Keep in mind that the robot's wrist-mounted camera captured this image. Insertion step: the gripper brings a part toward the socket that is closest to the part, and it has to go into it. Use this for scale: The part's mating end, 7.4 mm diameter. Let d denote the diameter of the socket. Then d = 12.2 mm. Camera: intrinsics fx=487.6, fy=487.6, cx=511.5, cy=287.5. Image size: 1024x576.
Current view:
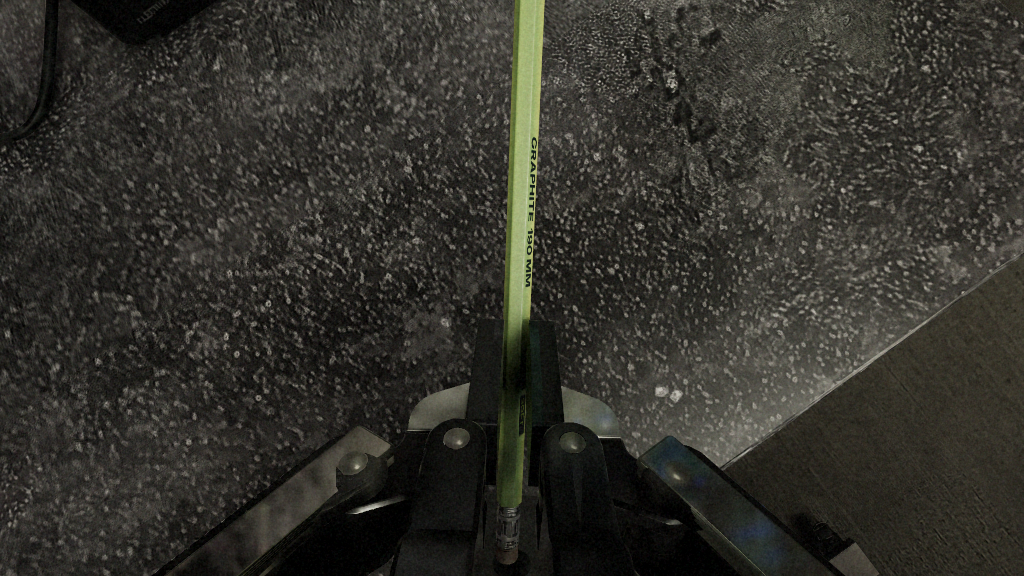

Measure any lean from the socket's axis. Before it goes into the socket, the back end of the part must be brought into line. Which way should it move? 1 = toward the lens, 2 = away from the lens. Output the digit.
1

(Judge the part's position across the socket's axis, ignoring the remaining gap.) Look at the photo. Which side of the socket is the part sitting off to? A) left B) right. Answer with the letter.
A

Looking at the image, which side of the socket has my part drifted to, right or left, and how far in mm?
Left, 1.7 mm

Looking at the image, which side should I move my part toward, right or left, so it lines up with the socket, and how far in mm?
Right, 1.7 mm
